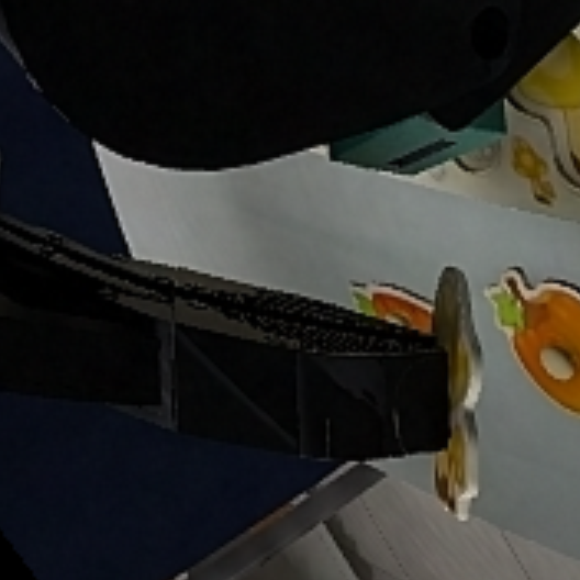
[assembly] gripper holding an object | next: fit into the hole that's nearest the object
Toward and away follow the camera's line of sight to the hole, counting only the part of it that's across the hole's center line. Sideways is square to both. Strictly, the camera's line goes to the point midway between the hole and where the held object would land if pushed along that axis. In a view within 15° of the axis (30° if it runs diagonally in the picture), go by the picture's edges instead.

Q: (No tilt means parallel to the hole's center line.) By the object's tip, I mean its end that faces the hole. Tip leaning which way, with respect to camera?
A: Away from the camera.
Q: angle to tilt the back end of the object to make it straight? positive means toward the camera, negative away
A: -13°
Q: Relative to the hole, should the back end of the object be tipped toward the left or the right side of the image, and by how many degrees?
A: Toward the right side, 8 degrees
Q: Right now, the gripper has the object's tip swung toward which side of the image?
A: Right
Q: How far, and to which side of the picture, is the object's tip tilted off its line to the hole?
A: 8° to the right
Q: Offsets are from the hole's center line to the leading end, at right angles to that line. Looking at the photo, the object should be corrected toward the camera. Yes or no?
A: Yes
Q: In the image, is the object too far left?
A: No
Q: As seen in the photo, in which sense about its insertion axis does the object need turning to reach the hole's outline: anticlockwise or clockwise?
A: clockwise
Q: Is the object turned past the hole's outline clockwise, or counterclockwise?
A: counterclockwise
